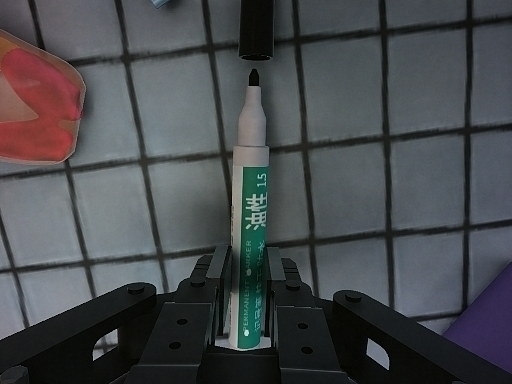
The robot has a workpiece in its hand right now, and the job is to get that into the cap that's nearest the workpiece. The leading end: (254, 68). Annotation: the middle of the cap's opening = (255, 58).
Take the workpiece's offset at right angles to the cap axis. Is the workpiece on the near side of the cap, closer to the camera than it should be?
Yes

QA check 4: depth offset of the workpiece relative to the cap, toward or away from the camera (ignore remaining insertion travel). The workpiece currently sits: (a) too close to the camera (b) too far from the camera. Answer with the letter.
a

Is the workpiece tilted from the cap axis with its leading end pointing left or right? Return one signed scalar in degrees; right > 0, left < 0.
0.5

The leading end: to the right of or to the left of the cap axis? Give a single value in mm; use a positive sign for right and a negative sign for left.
-0.5

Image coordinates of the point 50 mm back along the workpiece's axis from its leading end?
(250, 189)

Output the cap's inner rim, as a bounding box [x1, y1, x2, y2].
[242, 55, 269, 60]

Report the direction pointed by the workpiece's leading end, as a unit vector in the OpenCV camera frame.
[0.04, -0.98, -0.18]

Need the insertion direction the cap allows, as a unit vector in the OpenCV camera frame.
[0.03, -0.98, -0.20]

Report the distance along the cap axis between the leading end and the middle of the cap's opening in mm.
5.5 mm

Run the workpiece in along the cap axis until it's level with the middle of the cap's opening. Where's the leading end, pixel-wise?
(254, 54)

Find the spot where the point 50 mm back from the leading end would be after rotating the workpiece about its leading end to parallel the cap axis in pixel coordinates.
(251, 188)
